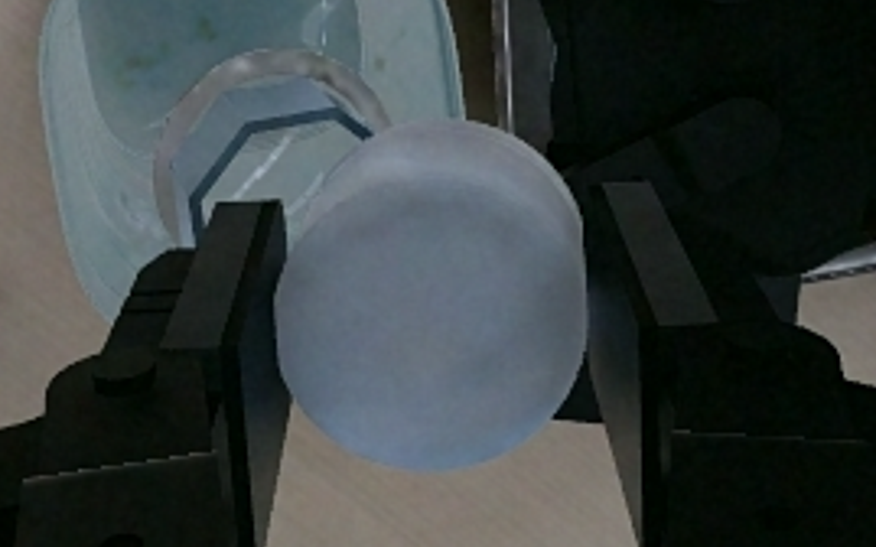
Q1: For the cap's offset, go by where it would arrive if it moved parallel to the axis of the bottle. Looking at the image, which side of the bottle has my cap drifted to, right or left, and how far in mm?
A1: Right, 13.6 mm

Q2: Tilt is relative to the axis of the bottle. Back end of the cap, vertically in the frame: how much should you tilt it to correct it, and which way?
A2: 2°, up

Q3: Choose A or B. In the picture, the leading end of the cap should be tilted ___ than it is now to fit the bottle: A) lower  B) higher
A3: A

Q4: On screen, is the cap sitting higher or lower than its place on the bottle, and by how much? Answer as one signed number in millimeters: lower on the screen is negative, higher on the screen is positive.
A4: -2.4 mm

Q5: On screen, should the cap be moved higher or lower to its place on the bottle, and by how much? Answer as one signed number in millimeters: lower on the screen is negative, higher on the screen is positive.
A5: +2.4 mm

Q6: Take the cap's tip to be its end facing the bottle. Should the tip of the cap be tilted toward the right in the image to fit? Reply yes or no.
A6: no

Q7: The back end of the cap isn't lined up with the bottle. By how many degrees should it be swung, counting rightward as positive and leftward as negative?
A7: +16°
